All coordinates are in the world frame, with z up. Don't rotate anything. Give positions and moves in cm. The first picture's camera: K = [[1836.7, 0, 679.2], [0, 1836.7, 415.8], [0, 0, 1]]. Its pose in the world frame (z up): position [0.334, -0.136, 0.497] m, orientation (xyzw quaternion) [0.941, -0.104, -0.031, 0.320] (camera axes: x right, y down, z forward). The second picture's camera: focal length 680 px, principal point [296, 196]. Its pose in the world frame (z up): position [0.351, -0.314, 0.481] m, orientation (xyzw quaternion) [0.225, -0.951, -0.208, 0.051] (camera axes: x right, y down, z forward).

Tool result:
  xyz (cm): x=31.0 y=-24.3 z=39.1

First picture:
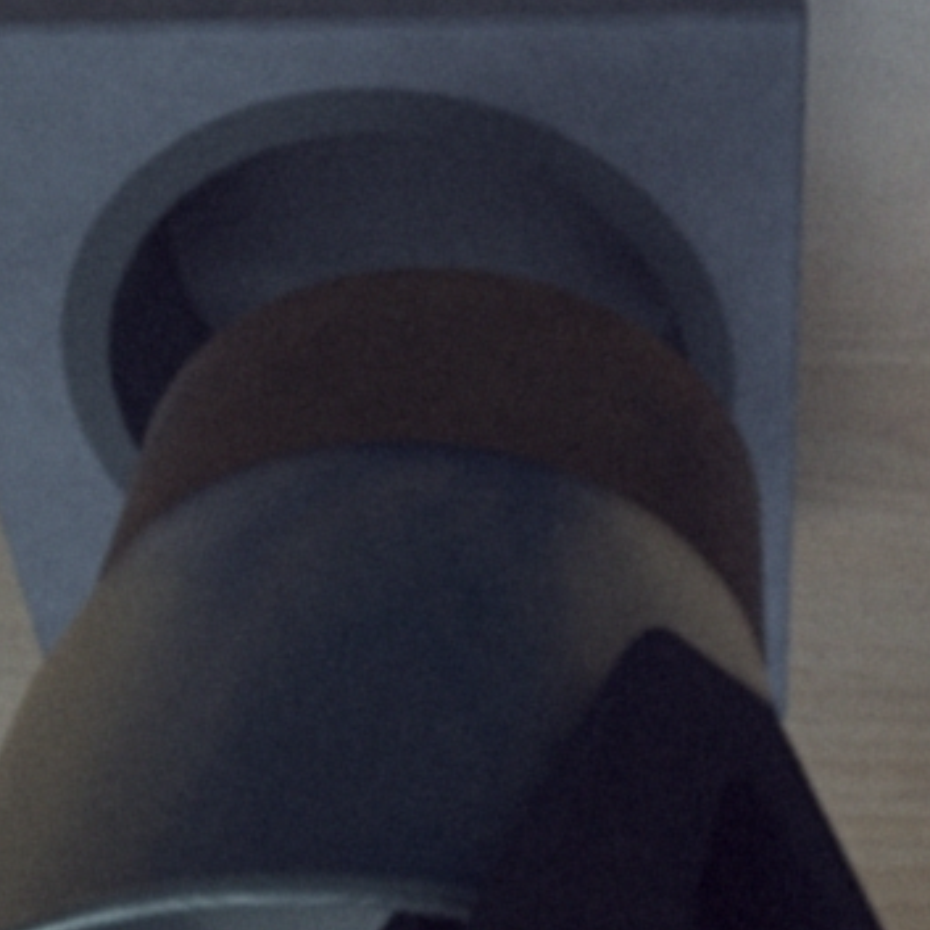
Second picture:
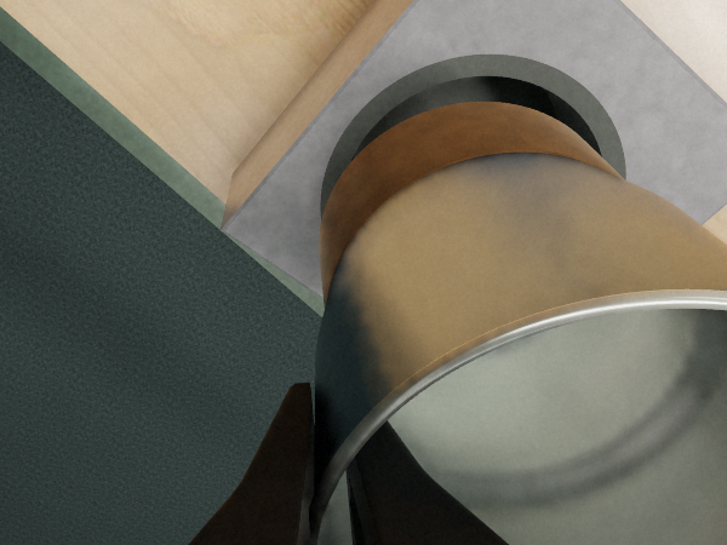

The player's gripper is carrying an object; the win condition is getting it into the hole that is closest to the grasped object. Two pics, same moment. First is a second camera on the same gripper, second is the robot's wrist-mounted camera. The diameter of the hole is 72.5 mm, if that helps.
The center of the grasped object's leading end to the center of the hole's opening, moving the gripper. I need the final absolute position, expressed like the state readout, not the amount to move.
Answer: x=30.0 y=-24.3 z=36.2
